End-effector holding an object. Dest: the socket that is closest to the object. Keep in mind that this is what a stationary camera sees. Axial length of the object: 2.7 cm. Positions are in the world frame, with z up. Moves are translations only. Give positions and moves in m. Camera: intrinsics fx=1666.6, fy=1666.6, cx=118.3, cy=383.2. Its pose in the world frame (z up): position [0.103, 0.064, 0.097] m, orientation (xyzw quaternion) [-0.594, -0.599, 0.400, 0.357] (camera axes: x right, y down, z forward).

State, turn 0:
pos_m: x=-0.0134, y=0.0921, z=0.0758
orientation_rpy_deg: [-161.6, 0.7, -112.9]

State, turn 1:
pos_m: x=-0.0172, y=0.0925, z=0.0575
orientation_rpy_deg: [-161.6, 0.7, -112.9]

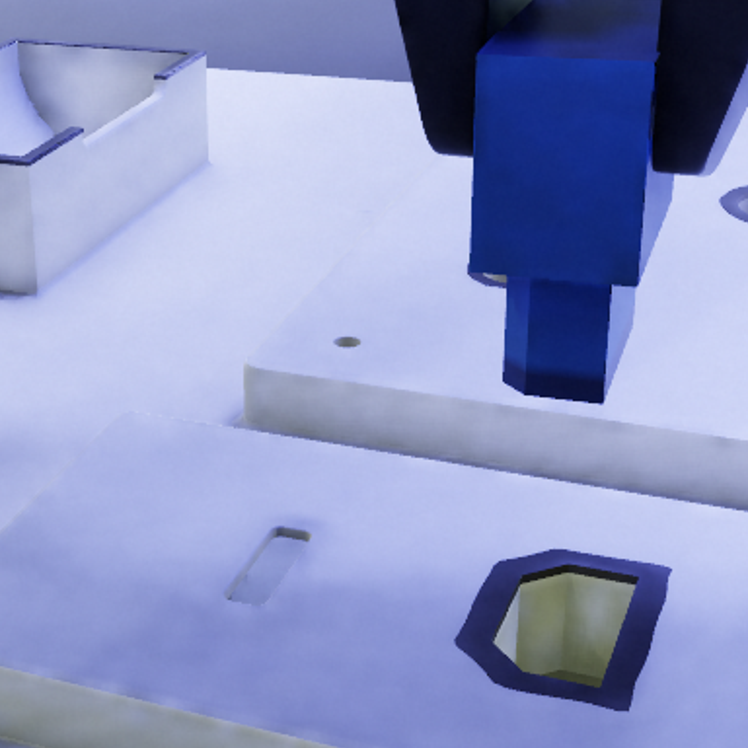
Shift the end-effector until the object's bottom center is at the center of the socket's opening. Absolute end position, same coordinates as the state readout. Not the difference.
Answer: x=-0.0195, y=0.0942, z=0.0312
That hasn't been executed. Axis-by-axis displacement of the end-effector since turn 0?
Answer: x=-0.0038, y=0.0004, z=-0.0183
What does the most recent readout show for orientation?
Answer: [-161.6, 0.7, -112.9]
